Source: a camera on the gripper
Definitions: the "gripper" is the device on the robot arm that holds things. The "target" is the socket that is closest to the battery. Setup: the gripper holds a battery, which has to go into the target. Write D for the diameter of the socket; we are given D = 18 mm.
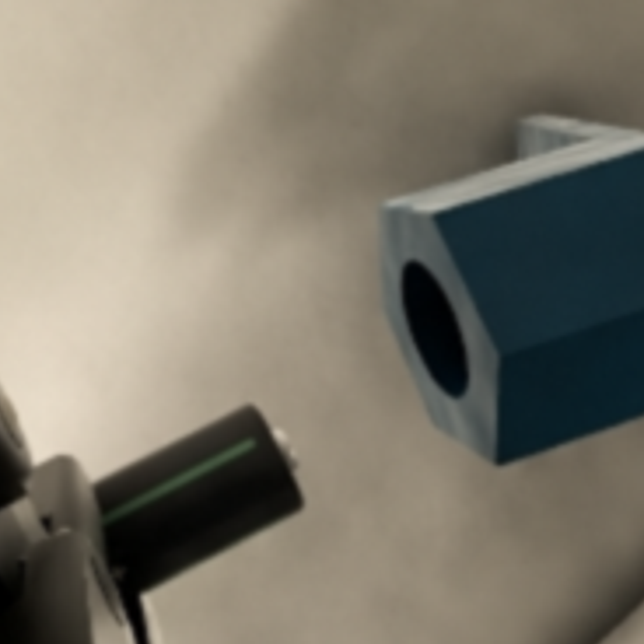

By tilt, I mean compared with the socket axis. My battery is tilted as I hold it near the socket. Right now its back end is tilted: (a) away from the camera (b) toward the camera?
a
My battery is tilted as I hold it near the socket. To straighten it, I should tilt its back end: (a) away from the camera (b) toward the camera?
b
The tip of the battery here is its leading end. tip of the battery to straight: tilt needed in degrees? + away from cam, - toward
+7°
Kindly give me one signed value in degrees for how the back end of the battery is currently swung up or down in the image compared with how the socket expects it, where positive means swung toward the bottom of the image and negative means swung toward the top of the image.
+8°
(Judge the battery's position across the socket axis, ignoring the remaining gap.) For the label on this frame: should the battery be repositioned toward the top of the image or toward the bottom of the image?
Top
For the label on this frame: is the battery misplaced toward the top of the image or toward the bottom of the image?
Bottom
